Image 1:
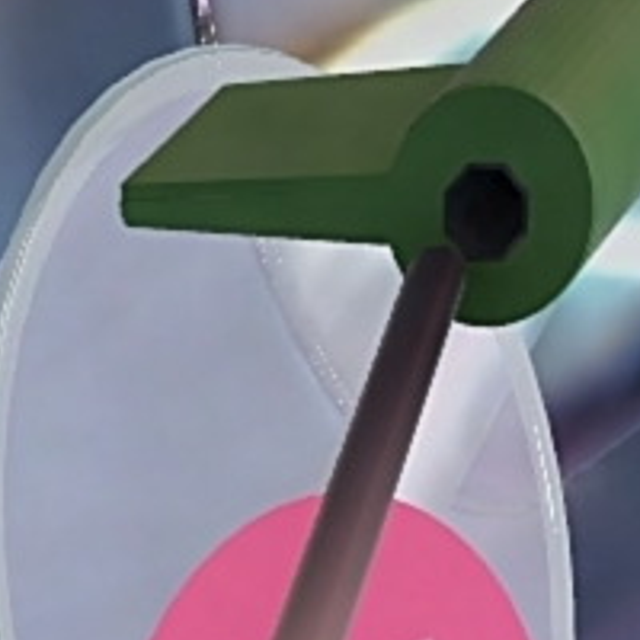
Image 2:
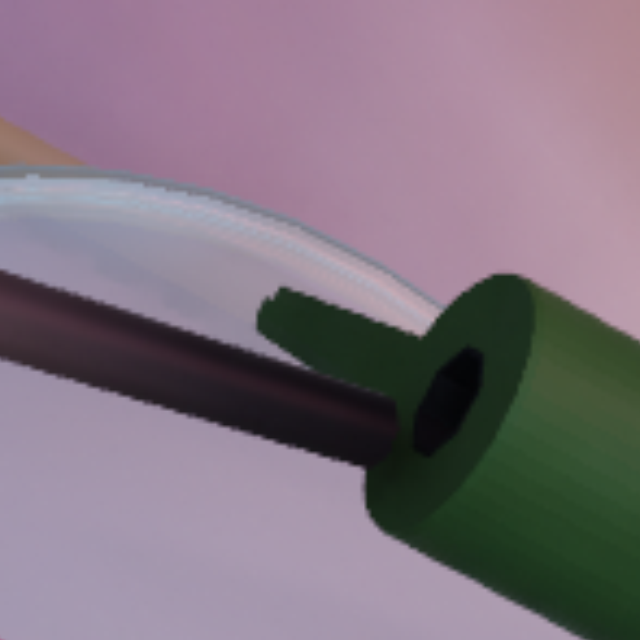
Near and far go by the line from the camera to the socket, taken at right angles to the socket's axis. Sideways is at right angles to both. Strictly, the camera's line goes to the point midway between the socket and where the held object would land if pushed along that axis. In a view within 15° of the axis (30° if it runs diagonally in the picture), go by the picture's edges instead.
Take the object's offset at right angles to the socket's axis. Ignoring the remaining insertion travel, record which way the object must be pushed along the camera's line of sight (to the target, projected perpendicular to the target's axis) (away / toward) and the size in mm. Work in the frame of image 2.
Toward, 3.1 mm

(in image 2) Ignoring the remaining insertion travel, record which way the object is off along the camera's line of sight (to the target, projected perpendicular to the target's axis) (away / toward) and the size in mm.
Away, 3.1 mm

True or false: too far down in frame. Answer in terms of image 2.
True

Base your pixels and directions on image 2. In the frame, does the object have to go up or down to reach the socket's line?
It has to go up in the frame.

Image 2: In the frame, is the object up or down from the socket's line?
It's down from the line in the frame.

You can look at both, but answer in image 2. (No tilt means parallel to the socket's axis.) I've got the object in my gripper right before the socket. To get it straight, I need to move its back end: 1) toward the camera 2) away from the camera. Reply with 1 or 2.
2

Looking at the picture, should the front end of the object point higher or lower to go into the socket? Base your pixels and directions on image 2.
lower

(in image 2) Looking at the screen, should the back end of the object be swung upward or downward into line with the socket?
upward

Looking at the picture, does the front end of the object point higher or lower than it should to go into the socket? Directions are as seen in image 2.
higher
